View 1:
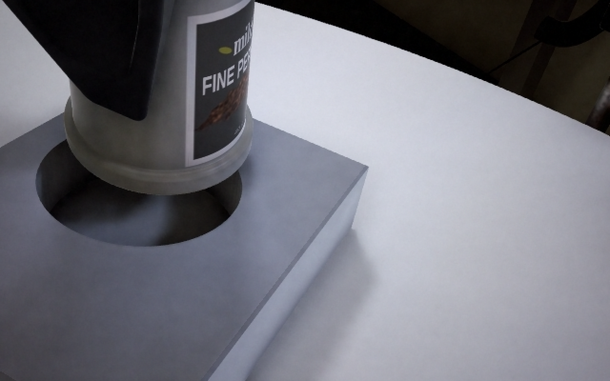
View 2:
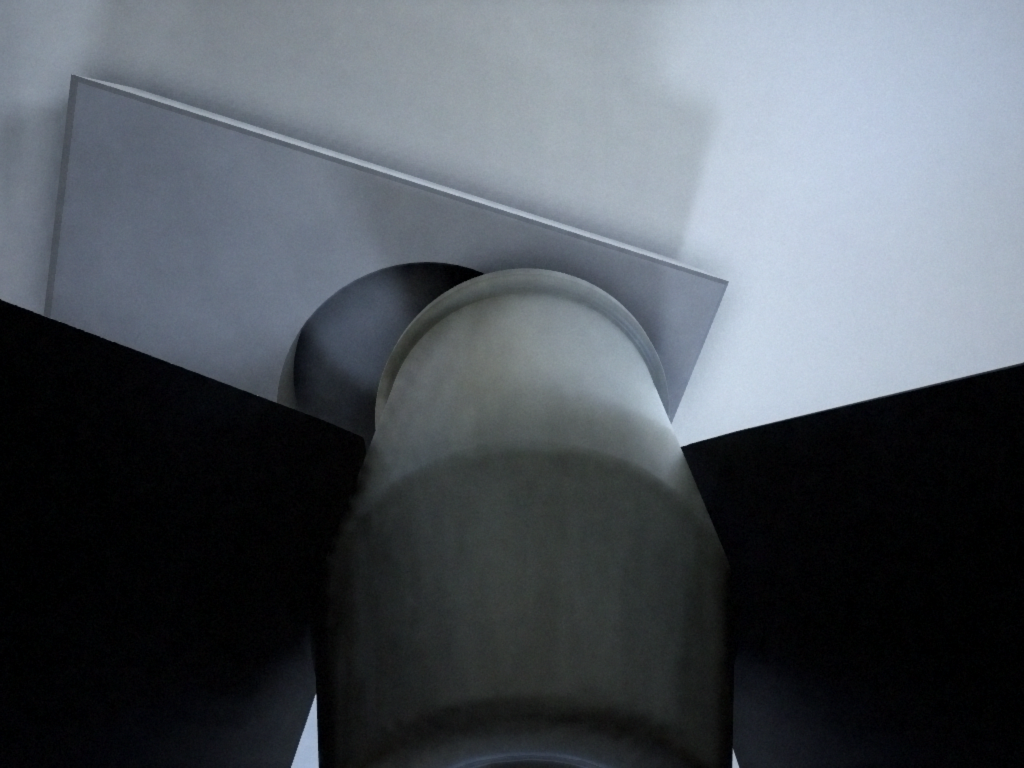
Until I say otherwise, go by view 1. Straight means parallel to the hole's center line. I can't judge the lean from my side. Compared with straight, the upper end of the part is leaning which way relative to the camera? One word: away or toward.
toward

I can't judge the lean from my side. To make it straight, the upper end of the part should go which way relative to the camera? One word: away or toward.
away

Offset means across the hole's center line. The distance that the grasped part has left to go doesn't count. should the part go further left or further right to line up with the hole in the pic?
further left

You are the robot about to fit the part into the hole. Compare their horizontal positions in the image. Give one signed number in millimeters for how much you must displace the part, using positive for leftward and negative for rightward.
+4.4 mm

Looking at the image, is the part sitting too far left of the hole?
No

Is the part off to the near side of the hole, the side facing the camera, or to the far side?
far

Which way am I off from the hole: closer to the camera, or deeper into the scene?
Deeper into the scene.

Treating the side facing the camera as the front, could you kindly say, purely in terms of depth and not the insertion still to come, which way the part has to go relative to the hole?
Toward the front
